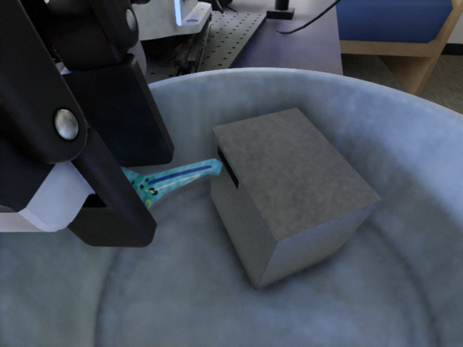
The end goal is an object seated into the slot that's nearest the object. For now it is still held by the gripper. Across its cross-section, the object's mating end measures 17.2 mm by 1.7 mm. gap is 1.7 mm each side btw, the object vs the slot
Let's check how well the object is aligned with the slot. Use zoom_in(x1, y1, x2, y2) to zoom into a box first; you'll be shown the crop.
zoom_in(80, 90, 240, 250)
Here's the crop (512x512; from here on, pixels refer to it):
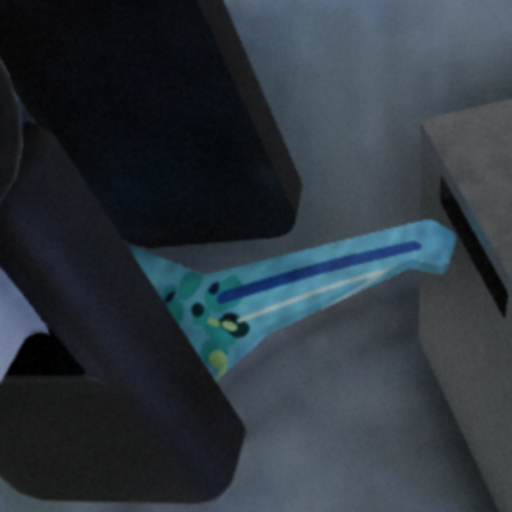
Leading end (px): (453, 235)
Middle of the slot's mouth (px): (471, 243)
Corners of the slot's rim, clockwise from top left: (440, 173), (508, 293), (504, 320), (439, 201)
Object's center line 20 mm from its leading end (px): (298, 284)
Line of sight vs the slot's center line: 73°
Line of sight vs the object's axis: 67°
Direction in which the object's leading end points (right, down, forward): [0.86, -0.30, 0.42]
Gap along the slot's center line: 1.4 mm
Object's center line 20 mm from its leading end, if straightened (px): (292, 279)
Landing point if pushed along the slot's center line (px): (464, 232)
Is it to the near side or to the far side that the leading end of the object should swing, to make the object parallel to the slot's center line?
Near side
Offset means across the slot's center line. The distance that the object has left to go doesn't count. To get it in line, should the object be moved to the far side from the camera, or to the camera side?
To the camera side, 1.7 mm.
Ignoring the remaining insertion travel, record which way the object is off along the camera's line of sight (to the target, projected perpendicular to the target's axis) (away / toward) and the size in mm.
Away, 1.7 mm
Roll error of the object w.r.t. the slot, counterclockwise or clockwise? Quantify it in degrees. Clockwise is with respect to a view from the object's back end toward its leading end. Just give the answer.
1° clockwise
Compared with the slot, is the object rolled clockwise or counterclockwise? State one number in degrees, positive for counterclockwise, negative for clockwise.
-1
